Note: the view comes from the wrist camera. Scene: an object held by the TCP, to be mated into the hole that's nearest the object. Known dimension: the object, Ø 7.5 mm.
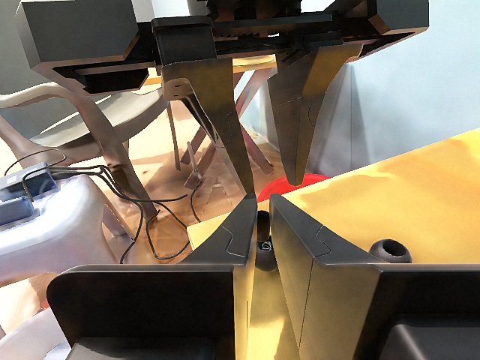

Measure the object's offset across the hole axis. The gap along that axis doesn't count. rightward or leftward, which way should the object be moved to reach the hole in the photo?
rightward

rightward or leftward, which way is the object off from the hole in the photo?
leftward

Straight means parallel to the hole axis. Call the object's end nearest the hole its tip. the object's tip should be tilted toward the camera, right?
no

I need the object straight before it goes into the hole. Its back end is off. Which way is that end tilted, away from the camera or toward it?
Away from the camera.

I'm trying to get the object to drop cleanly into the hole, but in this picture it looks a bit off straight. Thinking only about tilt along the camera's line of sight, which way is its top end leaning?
Away from the camera
